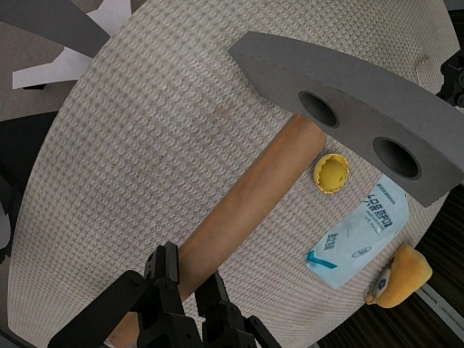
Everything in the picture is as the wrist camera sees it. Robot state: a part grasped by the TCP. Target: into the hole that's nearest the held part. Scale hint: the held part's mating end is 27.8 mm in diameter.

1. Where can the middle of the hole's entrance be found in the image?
[318, 110]
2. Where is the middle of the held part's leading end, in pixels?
[309, 129]
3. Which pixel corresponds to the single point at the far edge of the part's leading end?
[305, 133]
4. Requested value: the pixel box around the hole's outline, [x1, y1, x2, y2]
[301, 93, 336, 125]
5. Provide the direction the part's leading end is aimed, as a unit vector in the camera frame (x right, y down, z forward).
[0.64, -0.76, -0.06]
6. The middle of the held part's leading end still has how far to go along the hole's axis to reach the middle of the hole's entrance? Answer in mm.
13.5 mm
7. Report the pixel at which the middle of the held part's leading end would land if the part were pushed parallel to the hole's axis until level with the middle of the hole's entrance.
[322, 114]
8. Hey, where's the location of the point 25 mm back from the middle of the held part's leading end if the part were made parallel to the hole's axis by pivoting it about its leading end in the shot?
[284, 158]
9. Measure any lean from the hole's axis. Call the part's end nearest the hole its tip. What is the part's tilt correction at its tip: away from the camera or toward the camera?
The tip needs 2° toward the camera.
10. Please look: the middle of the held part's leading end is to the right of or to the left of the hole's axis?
right
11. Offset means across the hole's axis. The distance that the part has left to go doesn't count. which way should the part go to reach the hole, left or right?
left
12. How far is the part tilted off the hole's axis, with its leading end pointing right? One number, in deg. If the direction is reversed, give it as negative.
-2
